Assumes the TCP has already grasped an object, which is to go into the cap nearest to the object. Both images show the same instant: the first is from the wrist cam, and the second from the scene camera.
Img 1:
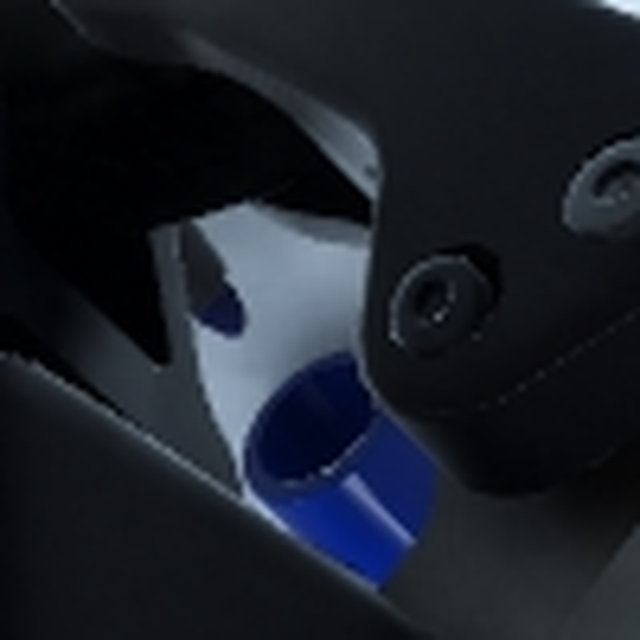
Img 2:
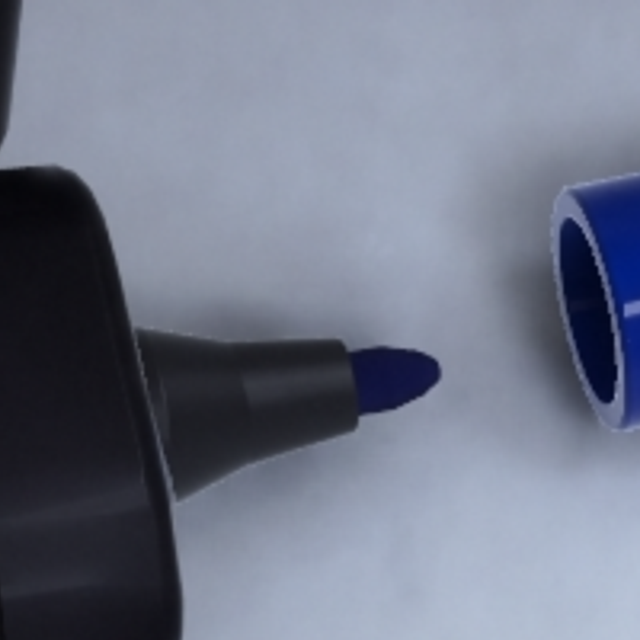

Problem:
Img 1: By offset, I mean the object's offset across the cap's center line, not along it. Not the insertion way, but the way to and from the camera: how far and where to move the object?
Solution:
2 mm closer to the camera
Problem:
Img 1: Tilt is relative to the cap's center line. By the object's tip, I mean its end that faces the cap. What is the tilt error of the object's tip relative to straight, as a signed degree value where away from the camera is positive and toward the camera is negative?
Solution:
+4.5°
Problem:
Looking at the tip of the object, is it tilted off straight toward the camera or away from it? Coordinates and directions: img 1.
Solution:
Away
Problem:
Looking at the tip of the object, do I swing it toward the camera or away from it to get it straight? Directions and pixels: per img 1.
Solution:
Toward
